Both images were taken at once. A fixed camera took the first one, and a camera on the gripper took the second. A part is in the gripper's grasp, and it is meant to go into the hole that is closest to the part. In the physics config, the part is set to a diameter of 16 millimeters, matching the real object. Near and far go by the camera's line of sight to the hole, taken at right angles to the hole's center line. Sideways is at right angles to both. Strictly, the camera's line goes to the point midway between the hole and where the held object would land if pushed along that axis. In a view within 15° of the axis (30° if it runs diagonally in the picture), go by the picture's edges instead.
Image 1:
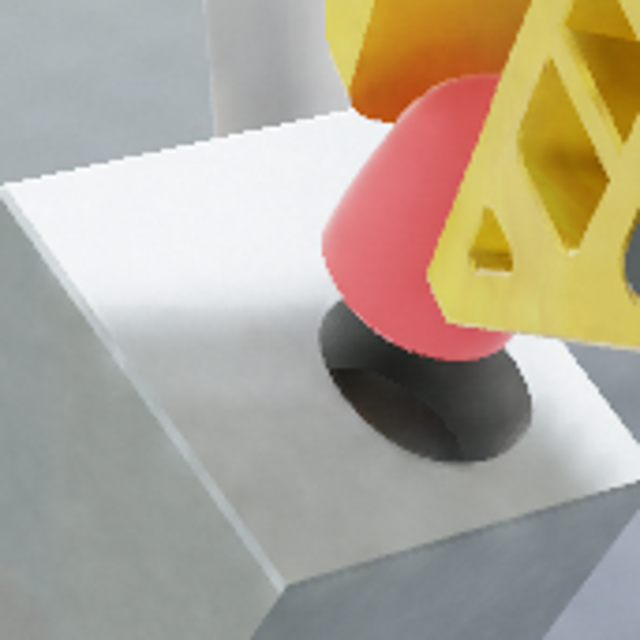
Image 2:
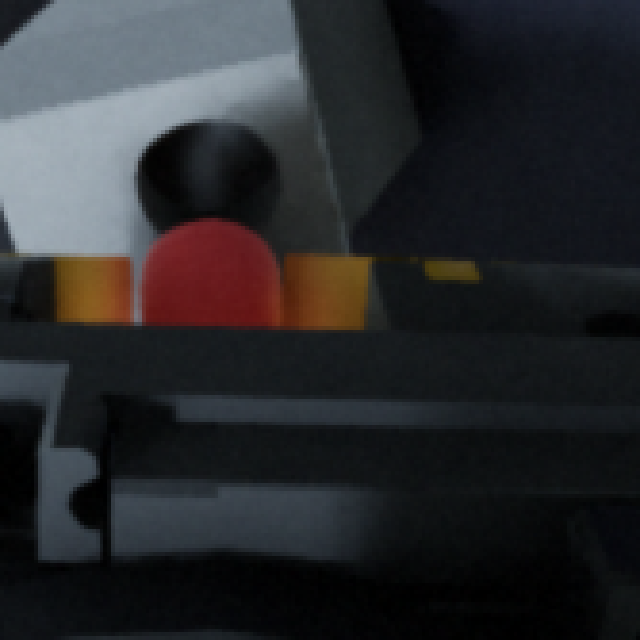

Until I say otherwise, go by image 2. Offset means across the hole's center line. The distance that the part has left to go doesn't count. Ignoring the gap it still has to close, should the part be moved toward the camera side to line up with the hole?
Yes
